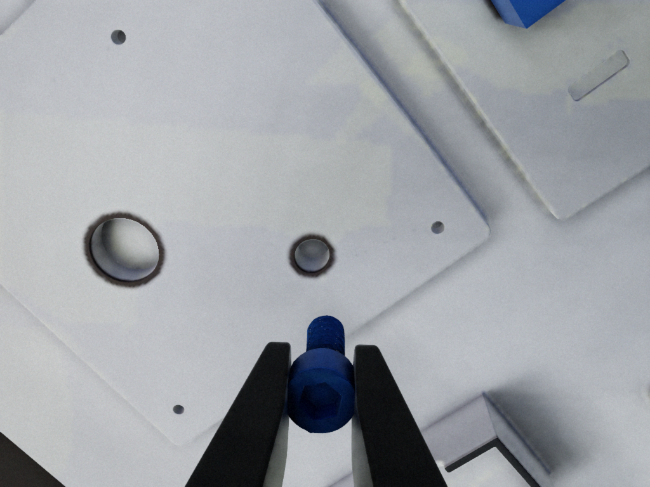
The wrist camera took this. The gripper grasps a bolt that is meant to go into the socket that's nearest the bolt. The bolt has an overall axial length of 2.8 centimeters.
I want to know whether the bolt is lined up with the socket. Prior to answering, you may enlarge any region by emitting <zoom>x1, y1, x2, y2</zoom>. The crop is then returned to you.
<zoom>190, 170, 500, 480</zoom>
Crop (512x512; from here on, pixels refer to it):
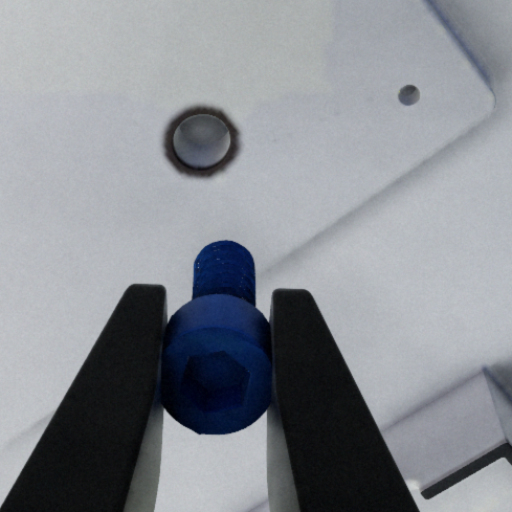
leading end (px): (224, 266)
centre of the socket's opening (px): (201, 142)
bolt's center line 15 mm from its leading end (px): (220, 322)
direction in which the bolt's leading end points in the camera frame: [0.03, -0.29, 0.96]
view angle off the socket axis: 23.4°
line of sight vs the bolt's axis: 24.6°
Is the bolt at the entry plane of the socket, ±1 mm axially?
no
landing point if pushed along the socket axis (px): (232, 159)
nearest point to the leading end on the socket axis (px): (186, 246)
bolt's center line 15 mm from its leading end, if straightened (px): (219, 332)
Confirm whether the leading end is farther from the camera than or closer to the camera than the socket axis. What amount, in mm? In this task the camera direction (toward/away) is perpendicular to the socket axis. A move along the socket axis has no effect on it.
2.4 mm farther
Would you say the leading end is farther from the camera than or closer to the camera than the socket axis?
farther
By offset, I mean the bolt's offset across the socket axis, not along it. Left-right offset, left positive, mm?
-5.1 mm
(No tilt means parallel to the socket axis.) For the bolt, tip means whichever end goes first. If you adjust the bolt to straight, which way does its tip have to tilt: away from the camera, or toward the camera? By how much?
Toward the camera, 5.5 degrees
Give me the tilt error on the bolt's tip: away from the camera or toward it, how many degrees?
Away from the camera, 5.5°
